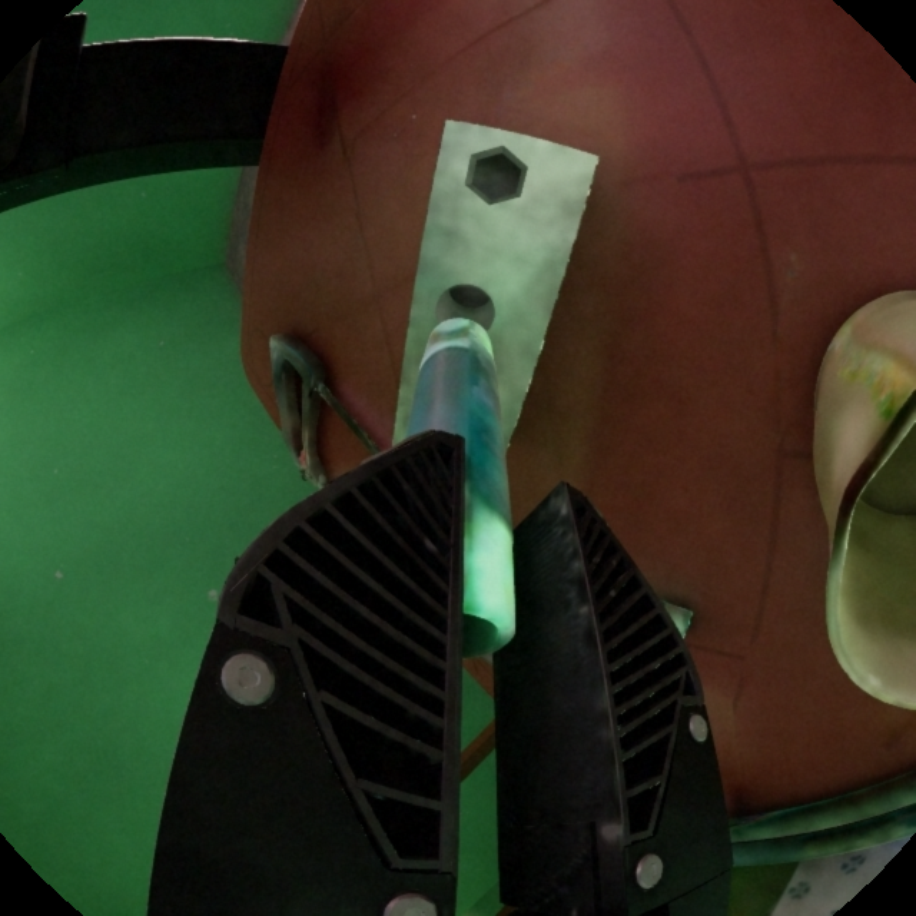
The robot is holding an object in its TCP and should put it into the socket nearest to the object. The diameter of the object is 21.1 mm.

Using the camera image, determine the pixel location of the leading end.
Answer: (459, 346)
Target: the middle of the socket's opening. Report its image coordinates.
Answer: (465, 312)
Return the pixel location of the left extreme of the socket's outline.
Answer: (435, 306)
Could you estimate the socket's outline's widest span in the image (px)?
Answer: 60
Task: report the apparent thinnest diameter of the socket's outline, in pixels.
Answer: 55
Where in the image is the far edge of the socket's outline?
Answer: (458, 338)
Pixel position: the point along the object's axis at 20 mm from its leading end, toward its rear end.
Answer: (457, 377)
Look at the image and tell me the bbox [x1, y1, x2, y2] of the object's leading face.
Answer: [427, 317, 490, 374]
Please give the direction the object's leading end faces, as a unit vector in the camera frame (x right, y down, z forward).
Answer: [0.02, -0.65, 0.76]
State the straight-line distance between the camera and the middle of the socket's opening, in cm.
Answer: 15.3 cm
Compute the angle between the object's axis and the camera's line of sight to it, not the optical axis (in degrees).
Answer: 25
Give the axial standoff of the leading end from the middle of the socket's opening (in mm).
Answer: 26.8
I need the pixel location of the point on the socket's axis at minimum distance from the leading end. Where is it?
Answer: (458, 339)
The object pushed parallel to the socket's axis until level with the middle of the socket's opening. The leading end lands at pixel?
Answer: (465, 318)
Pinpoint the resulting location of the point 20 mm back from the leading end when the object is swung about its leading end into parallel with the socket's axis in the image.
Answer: (452, 375)
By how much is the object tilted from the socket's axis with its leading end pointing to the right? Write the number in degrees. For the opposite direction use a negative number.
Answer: -4
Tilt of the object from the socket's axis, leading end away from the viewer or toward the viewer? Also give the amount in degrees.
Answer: 1° toward
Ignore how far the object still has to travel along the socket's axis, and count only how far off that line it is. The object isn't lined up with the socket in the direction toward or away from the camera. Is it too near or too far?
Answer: Too far
